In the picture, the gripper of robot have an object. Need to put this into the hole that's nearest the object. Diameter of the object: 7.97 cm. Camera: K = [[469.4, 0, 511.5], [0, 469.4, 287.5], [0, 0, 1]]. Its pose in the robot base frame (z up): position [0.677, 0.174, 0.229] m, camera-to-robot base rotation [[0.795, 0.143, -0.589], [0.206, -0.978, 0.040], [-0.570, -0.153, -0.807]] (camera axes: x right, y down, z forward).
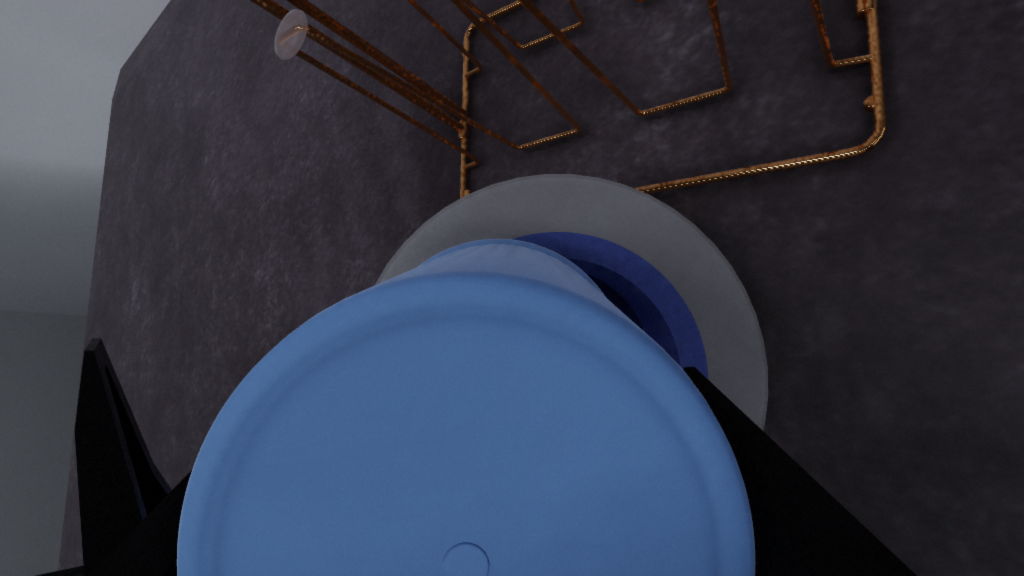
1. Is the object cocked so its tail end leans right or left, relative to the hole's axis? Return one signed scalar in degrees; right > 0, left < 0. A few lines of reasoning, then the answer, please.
Leading end at (498, 366)
50 mm back along its center line: (491, 409)
If it were straight, that would be at (487, 395)
The difference has a component of 3.8 px right
At about 4.82 px/mm, that's 3.8 / 4.82 = 0.8 mm
Its tail end leans asin(0.8 / 50) = 1° that way, so its leading end points left
Answer: 1

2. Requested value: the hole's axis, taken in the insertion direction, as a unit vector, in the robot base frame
[-0.57, 0.00, -0.82]

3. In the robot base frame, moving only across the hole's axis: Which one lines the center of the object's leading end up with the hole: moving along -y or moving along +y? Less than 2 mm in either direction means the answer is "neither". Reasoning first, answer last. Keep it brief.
Move right ≈ 19.7 mm, along [0.80, 0.21, -0.56]
Move toward the bottom of the picture ≈ 5.7 mm, along [0.17, -0.98, -0.12]
y: 19.7 × 0.21 + 5.7 × -0.98 = -1.4 mm
Answer: neither

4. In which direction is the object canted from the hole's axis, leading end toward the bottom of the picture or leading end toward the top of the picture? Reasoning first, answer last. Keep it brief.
Leading end at (498, 366)
50 mm back along its center line: (491, 409)
If it were straight, that would be at (487, 395)
The difference has a component of 13.7 px toward the bottom of the picture
At about 4.87 px/mm, that's 13.7 / 4.87 = 2.8 mm
Its tail end leans asin(2.8 / 50) = 3° that way, so its leading end points toward the top of the picture
Answer: Up

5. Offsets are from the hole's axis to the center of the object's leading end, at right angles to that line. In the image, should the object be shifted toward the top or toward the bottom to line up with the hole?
Toward the bottom

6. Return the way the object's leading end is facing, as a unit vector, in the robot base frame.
[-0.59, 0.05, -0.80]
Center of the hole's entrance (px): (558, 380)
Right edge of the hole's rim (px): (681, 380)
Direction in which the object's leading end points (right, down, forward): [0.00, -0.01, 1.00]
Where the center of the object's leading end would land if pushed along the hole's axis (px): (499, 362)
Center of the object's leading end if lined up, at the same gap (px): (560, 384)
